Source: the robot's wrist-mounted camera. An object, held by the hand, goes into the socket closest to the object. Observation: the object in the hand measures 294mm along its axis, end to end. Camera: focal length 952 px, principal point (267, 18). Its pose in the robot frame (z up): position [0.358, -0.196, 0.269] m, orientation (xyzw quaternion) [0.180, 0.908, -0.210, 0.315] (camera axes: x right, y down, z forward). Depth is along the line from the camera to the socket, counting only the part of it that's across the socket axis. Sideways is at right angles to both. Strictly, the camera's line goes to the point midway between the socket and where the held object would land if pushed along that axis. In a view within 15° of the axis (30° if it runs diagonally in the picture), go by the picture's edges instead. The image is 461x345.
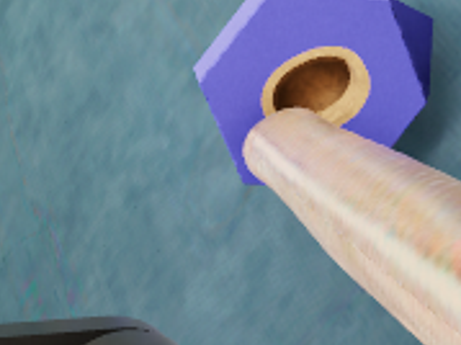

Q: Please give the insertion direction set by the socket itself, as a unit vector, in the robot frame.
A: [0.49, -0.70, -0.51]
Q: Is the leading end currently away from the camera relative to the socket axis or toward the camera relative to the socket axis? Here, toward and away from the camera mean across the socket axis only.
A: away
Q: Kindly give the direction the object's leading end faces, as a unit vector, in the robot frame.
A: [0.61, -0.52, -0.60]
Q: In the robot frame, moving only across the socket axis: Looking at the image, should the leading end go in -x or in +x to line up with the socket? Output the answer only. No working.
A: -x
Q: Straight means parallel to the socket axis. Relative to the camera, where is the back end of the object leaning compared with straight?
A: Toward the camera
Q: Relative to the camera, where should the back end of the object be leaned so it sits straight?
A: Away from the camera
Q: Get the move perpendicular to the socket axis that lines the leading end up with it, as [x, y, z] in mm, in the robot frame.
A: [-15.7, -9.8, -1.6]
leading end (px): (284, 144)
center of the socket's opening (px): (316, 92)
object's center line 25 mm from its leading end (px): (299, 155)
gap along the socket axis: 0.4 cm
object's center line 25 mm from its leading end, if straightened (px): (301, 175)
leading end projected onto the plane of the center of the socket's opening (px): (282, 139)
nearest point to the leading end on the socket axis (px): (318, 96)
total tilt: 13.6 deg
